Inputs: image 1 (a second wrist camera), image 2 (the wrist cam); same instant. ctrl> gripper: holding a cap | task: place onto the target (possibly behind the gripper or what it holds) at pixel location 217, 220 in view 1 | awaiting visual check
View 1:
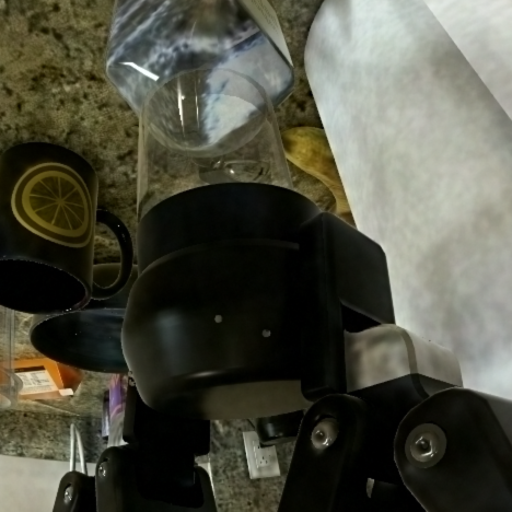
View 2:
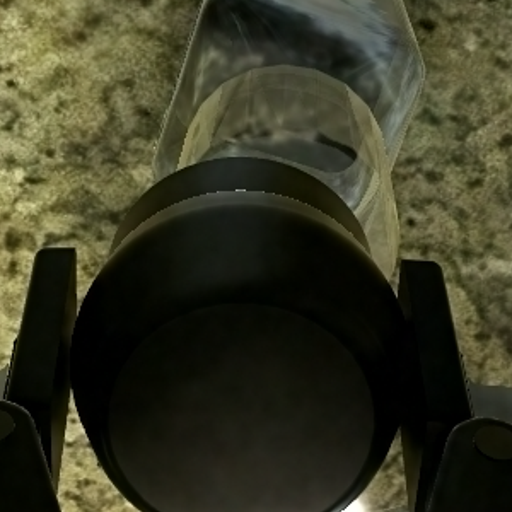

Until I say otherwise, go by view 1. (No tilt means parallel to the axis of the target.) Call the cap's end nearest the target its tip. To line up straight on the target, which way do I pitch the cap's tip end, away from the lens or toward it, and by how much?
Away from the lens, 2°
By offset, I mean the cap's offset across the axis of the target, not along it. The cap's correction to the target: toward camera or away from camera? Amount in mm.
Away from camera, 6.9 mm.
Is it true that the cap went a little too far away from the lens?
No
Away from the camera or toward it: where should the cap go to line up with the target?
Away from it
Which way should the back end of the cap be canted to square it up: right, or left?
It should be canted right.
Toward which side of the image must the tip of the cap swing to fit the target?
Left
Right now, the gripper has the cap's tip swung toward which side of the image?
Right
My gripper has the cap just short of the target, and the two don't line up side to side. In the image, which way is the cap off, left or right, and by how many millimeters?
Right, 3.0 mm
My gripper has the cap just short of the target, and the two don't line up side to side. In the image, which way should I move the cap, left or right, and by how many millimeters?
Left, 3.0 mm
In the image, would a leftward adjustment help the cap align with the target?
Yes
